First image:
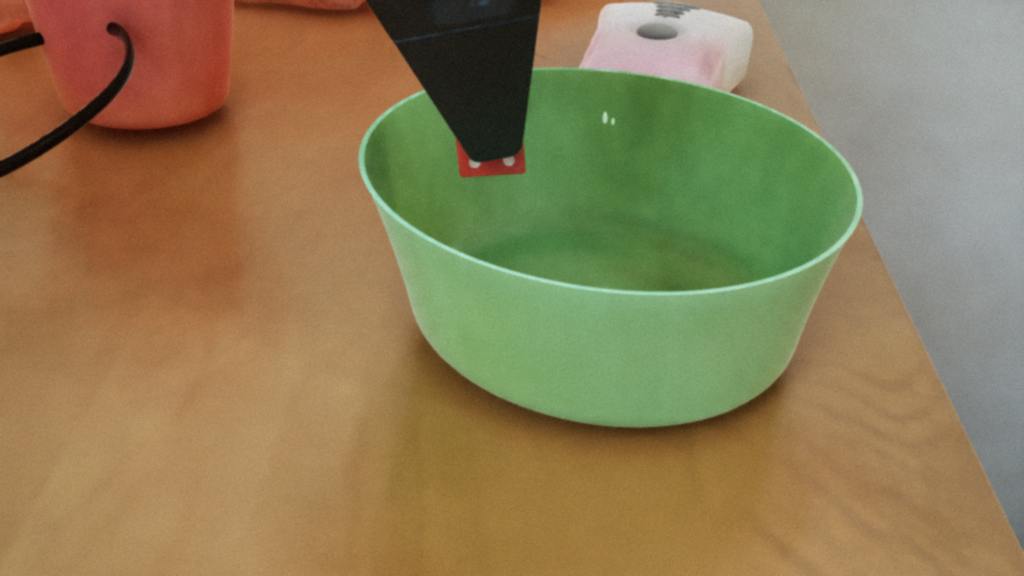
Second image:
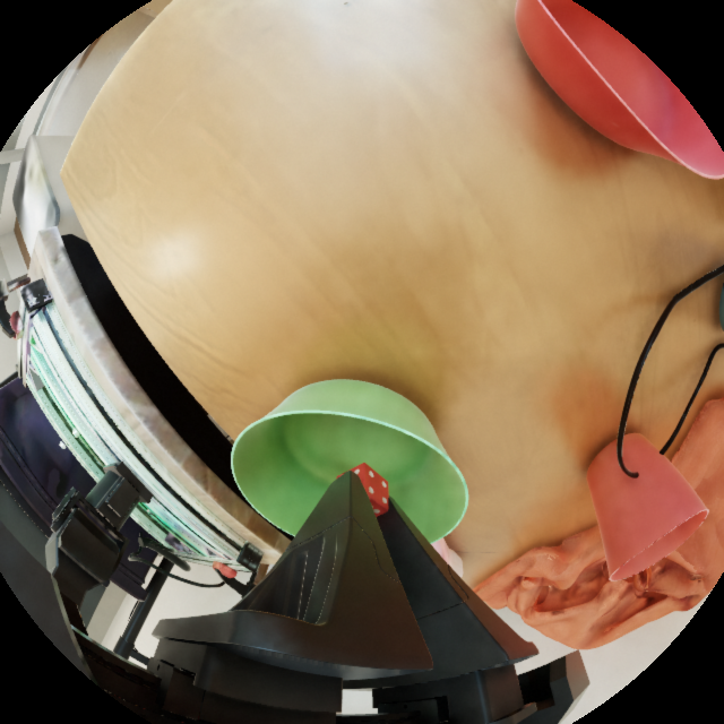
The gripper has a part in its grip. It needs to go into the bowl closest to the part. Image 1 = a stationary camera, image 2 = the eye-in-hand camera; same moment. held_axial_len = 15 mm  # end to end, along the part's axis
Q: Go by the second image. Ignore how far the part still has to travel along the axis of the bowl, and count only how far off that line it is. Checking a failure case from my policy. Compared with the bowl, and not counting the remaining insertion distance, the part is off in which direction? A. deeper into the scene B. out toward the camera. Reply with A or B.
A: B

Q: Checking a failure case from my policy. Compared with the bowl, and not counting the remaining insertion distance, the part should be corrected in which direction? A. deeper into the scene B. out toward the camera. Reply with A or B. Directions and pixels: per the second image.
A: A

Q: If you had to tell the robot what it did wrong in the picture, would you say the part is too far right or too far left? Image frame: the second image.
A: I'd say it's too far right.

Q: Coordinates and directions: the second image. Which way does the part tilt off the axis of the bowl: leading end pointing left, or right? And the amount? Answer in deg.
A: 5 deg left

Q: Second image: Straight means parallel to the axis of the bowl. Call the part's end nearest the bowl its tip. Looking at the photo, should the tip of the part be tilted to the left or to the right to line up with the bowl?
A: To the right.

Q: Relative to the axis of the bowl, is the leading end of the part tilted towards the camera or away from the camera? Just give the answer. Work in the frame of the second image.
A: Away

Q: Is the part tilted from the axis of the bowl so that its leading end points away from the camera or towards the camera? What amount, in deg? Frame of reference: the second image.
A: 3 deg away

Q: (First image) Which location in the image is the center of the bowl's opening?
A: (608, 161)

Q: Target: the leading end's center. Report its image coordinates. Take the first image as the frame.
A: (491, 162)

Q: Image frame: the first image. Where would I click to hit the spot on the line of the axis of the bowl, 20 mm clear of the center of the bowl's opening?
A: (617, 83)

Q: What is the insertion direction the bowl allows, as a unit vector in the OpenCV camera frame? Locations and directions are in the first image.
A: [-0.06, 0.85, 0.53]

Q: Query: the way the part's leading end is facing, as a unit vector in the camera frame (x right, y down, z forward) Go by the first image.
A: [0.04, 0.86, 0.51]

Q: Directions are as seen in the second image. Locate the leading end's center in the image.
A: (362, 478)

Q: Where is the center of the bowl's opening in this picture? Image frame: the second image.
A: (343, 504)

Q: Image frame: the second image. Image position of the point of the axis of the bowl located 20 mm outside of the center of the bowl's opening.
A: (334, 539)

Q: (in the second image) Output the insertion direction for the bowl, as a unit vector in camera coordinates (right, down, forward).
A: [0.15, -0.47, 0.87]

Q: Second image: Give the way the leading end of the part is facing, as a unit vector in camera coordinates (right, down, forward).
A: [0.06, -0.44, 0.90]

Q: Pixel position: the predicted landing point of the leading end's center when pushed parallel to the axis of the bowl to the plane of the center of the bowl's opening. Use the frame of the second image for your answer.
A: (365, 464)

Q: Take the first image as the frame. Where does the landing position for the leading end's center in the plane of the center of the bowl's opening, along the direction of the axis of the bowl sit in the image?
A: (489, 193)
